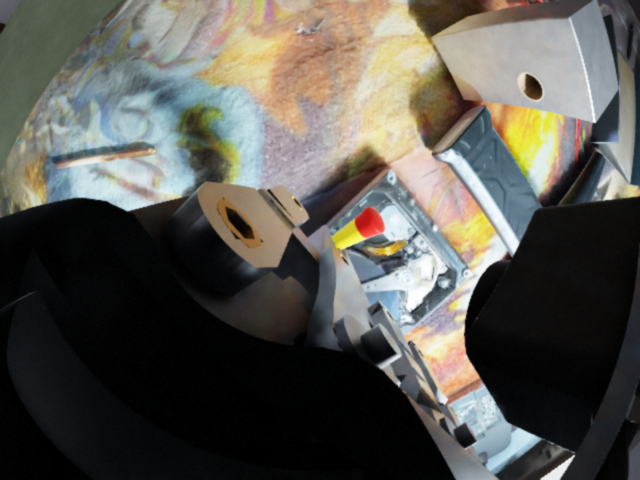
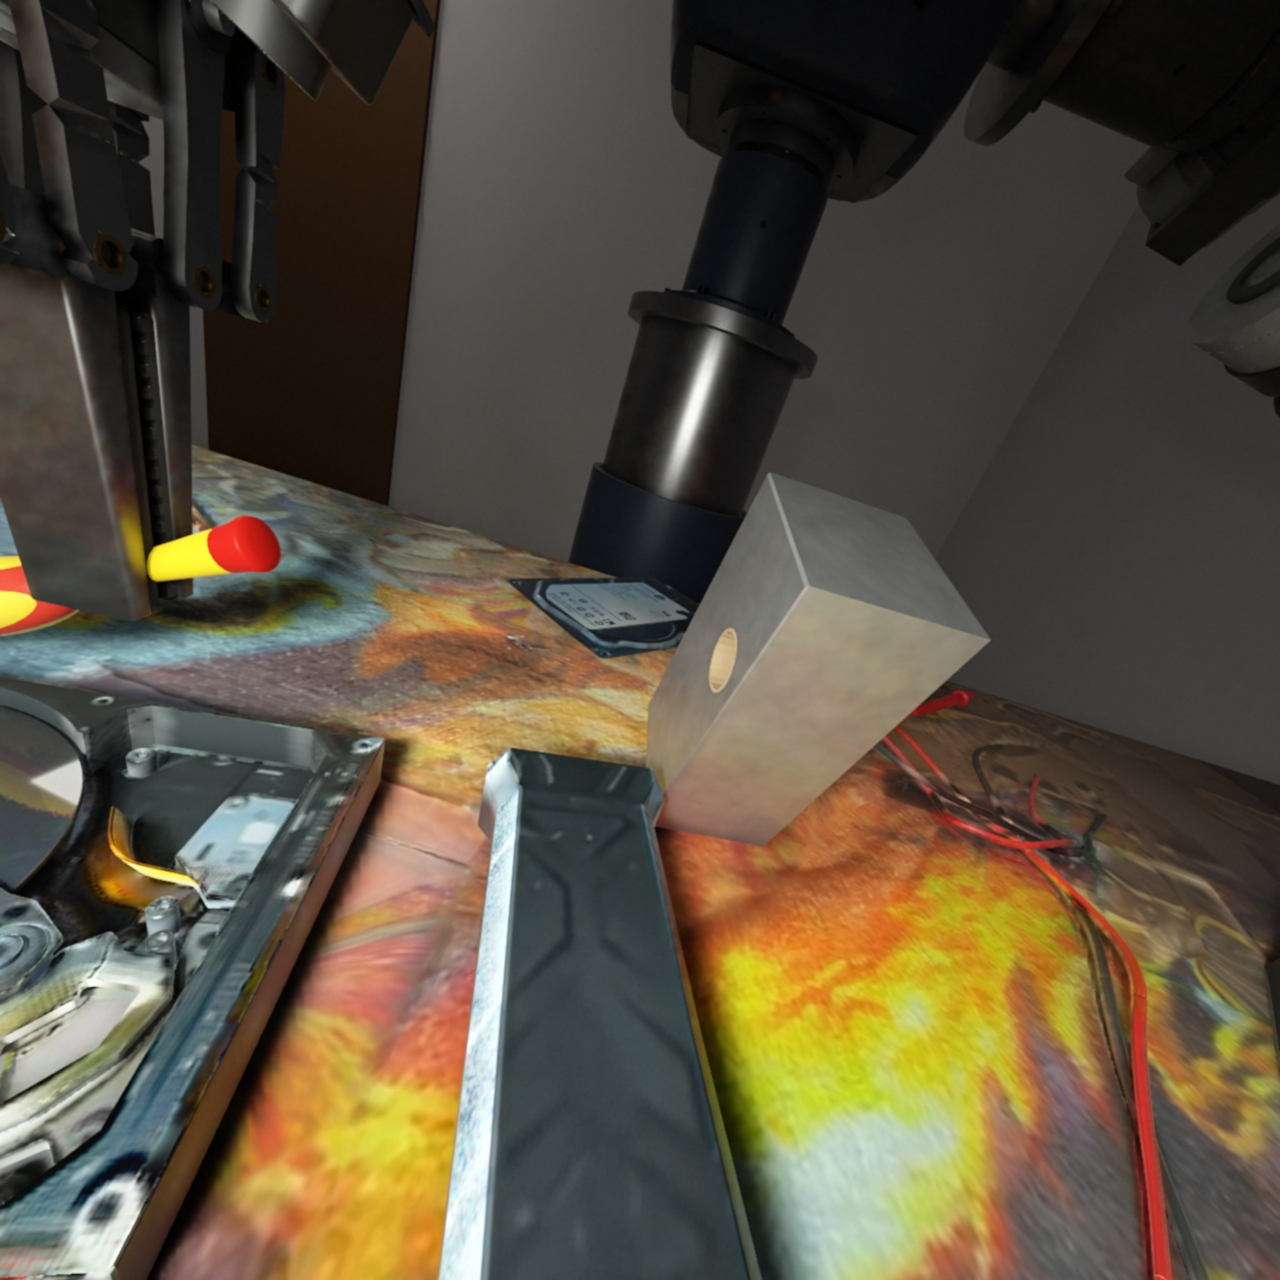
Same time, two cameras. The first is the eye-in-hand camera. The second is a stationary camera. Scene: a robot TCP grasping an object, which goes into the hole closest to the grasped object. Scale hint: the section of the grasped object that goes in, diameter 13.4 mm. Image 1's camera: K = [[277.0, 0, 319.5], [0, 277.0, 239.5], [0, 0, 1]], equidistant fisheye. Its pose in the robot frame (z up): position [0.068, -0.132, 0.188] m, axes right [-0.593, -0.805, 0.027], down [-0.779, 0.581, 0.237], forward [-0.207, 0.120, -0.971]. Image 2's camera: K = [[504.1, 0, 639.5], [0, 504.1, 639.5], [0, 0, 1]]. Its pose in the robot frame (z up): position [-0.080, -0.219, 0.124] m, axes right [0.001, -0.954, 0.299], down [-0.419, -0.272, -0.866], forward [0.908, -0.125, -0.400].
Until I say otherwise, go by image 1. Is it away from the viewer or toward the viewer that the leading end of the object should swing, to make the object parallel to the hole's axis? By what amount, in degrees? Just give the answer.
Away, 27°
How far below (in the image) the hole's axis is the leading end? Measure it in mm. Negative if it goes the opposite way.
0.4
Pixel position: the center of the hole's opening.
(530, 87)
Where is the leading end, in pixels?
(378, 218)
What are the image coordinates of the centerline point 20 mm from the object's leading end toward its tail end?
(344, 238)
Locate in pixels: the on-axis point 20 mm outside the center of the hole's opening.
(512, 102)
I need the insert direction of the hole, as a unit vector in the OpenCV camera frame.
[0.77, -0.63, -0.13]
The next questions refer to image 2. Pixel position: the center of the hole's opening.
(722, 660)
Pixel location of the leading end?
(263, 542)
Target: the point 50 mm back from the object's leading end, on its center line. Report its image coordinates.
(62, 583)
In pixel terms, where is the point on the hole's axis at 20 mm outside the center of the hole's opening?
(653, 642)
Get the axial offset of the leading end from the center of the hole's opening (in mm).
116.3 mm
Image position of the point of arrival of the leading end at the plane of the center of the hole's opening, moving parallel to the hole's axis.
(722, 660)
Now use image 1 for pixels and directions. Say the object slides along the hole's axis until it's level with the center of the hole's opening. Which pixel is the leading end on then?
(530, 87)
